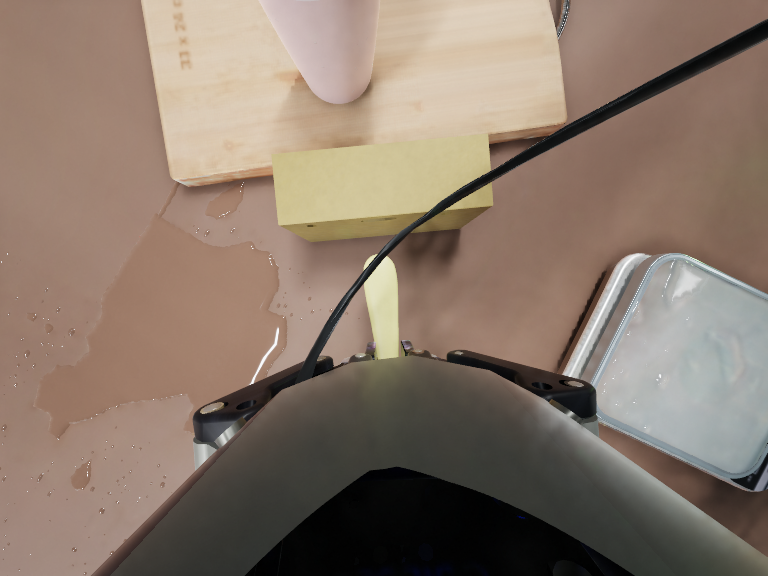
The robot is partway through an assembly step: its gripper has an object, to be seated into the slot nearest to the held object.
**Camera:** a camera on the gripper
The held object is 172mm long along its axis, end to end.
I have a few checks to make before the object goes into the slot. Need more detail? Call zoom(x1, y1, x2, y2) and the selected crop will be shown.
zoom(230, 200, 440, 410)
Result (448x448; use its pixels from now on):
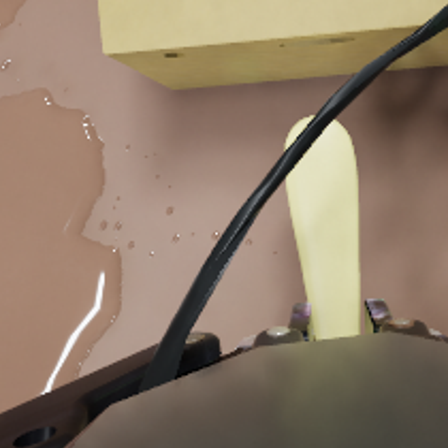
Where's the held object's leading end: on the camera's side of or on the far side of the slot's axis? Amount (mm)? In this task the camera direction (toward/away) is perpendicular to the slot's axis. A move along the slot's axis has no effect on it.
Unclear from this view: probably between 5.0 mm to the camera's side and 7.0 mm to the far side. I'd look again from closer, or from another side.
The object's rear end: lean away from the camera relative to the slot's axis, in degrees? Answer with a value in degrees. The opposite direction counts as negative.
-1.2
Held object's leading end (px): (315, 115)
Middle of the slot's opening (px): (317, 42)
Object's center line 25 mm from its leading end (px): (322, 193)
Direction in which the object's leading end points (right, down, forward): [-0.09, -1.00, -0.01]
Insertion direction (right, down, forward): [-0.09, -1.00, -0.03]
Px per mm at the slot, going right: 3.2
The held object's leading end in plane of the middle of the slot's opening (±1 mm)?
No
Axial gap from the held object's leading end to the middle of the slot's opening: 22.0 mm
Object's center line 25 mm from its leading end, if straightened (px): (322, 193)
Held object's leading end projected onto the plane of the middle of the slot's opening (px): (309, 46)
